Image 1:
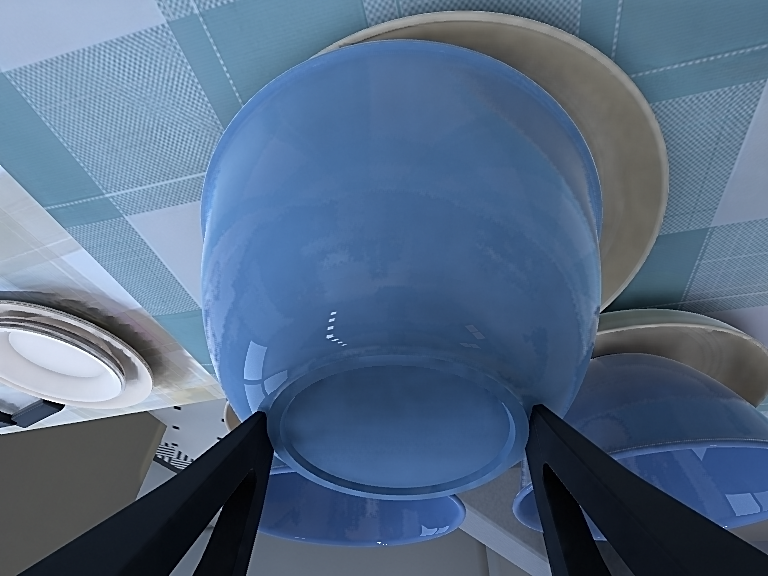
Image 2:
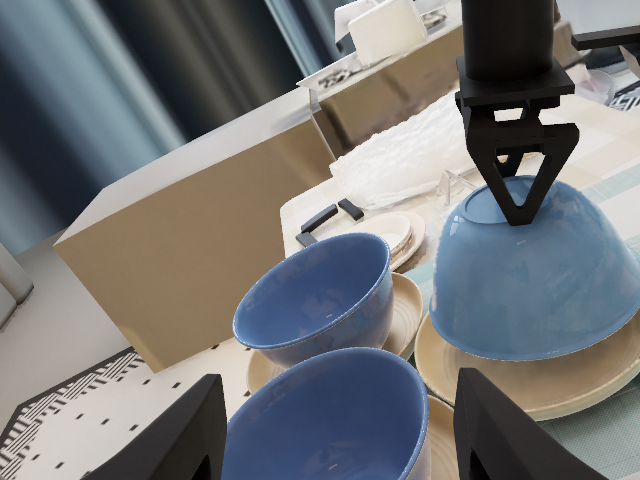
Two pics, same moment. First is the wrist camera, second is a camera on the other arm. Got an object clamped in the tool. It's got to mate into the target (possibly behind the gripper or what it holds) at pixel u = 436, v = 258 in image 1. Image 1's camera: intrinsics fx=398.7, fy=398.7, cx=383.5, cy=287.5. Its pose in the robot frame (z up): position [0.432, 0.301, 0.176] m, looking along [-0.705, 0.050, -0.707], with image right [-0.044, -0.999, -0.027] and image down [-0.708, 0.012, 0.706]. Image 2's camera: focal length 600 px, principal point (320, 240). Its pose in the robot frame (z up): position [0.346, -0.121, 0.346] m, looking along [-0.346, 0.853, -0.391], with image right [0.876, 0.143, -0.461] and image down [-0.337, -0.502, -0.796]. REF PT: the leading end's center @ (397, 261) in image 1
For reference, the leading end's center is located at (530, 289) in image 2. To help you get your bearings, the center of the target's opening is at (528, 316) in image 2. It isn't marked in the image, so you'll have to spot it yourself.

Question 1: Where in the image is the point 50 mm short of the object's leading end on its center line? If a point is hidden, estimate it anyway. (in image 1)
(397, 343)

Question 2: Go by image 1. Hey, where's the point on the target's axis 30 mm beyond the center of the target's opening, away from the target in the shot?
(440, 304)

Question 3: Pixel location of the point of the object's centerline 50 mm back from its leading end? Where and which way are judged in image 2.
(517, 239)

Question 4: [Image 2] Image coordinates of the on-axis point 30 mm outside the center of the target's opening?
(515, 288)

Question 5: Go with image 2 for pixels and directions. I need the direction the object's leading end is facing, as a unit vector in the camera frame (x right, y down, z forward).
[0.36, 0.83, 0.43]

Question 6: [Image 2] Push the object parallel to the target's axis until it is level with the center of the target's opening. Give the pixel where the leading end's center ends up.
(535, 300)

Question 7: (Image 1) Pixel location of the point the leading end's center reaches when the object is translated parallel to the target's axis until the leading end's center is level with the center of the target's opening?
(397, 245)

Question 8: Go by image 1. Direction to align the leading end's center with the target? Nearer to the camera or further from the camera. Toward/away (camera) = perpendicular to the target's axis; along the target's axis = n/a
further

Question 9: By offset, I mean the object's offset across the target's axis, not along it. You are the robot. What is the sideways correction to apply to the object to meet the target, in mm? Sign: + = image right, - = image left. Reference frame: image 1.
+17.9 mm

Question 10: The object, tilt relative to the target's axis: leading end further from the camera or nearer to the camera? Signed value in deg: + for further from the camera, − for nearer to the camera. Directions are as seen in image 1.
+6.5
